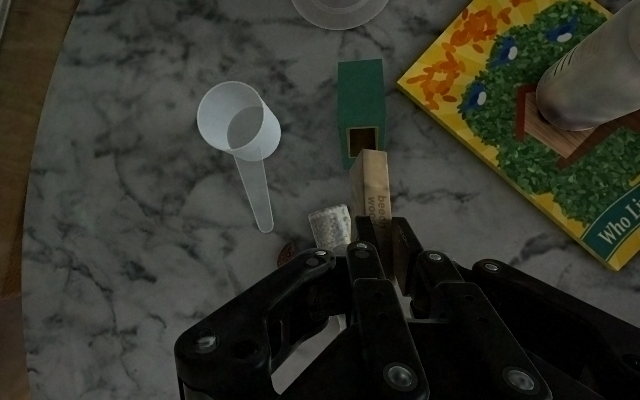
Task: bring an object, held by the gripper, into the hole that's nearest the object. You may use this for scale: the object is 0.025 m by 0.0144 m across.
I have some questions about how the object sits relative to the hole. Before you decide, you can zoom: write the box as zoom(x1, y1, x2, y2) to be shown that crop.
zoom(300, 70, 480, 250)
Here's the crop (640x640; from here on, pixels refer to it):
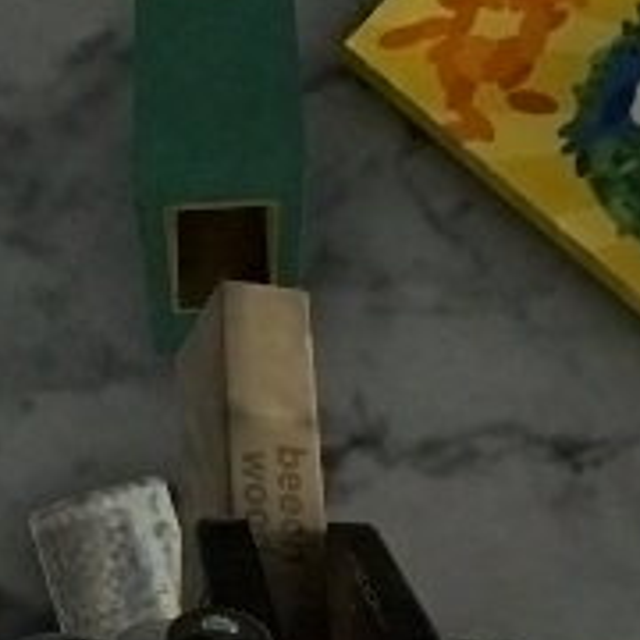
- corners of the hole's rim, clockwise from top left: [169, 211], [273, 205], [270, 304], [177, 309]
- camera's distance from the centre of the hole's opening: 21.2 cm
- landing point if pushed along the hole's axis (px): [235, 244]
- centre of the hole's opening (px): [222, 260]
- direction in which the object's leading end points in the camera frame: [0.02, -0.91, 0.42]

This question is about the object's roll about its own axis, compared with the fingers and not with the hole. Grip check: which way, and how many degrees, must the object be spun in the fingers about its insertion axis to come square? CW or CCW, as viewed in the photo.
CCW 10°

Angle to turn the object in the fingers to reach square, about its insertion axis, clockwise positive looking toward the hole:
-10°
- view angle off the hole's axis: 52°

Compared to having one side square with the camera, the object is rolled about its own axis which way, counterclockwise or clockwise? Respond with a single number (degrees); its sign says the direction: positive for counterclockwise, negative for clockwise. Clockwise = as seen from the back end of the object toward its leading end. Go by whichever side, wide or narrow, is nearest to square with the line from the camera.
-20
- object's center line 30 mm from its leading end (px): [246, 491]

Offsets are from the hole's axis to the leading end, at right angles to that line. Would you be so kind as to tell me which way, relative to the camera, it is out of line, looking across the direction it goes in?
Toward the camera

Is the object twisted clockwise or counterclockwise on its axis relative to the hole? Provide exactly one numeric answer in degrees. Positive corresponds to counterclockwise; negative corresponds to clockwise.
-19

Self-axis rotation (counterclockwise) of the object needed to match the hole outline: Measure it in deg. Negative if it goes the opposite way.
19
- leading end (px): [238, 323]
